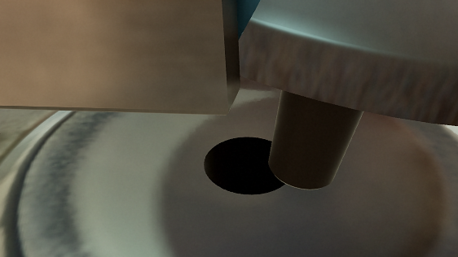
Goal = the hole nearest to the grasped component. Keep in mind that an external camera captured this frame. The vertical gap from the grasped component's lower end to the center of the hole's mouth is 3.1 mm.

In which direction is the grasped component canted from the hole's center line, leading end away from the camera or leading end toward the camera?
Toward

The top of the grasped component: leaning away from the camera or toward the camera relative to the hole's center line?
Away

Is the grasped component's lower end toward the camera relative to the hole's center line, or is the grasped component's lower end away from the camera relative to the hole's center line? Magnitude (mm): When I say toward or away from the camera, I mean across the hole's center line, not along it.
Toward, 4.8 mm

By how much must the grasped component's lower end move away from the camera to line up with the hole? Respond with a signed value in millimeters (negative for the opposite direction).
4.8

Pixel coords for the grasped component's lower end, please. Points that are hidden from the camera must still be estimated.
(300, 171)

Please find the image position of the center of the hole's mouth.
(248, 163)

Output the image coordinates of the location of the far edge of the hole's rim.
(252, 137)

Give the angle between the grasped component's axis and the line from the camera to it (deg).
57 degrees

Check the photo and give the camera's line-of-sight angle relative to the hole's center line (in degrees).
51 degrees

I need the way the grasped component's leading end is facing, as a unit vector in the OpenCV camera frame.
[-0.13, 0.80, 0.59]

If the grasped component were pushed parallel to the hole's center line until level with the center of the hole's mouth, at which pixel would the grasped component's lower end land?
(298, 181)

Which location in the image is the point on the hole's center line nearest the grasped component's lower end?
(249, 153)

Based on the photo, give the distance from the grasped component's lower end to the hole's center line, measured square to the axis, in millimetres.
12.7 mm
